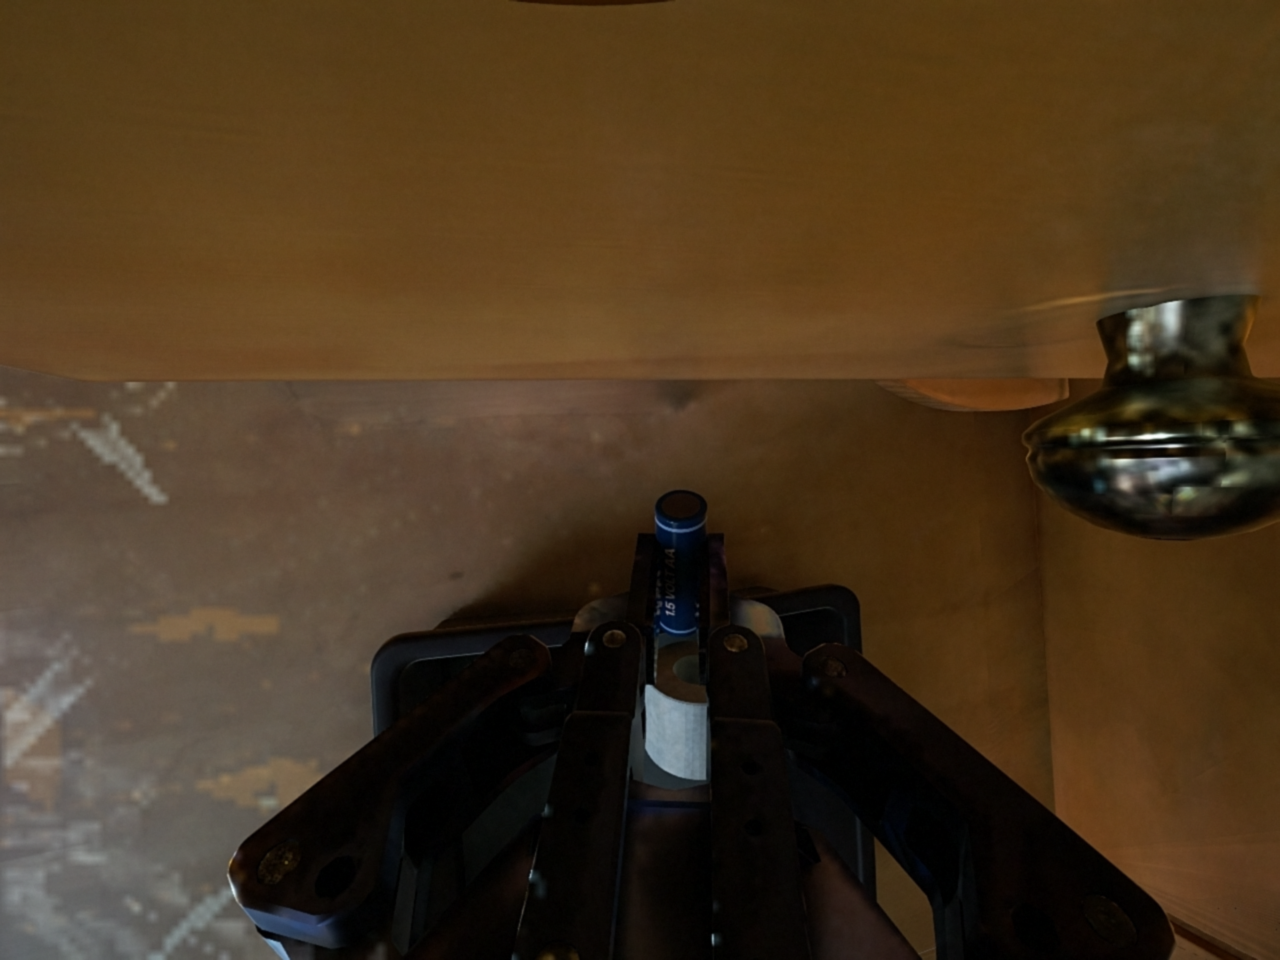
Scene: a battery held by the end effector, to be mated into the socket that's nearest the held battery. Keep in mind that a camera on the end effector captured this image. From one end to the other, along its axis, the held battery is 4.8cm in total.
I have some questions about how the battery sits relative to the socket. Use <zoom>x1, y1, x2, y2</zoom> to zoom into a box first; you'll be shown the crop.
<zoom>570, 430, 840, 700</zoom>
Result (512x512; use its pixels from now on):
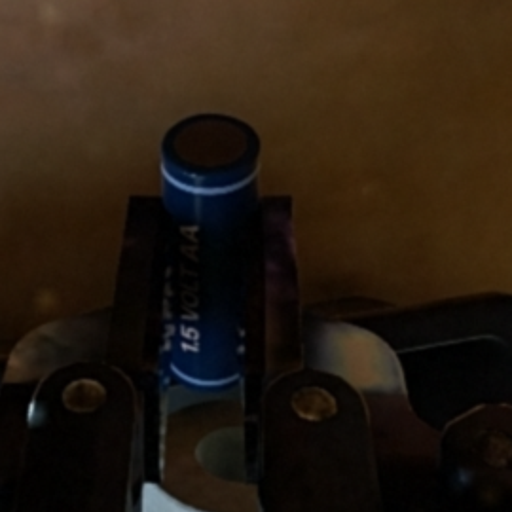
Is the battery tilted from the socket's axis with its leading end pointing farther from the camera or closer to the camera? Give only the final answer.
farther
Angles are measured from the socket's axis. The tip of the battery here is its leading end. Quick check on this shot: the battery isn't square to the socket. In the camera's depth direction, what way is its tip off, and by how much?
Away from the camera, 20°
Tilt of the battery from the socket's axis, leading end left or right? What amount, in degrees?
1° right
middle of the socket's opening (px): (240, 453)
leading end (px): (208, 363)
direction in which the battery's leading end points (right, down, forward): [0.05, 0.81, 0.58]
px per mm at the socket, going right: 5.8
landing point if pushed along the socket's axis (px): (207, 451)
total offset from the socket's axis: 5.7 mm
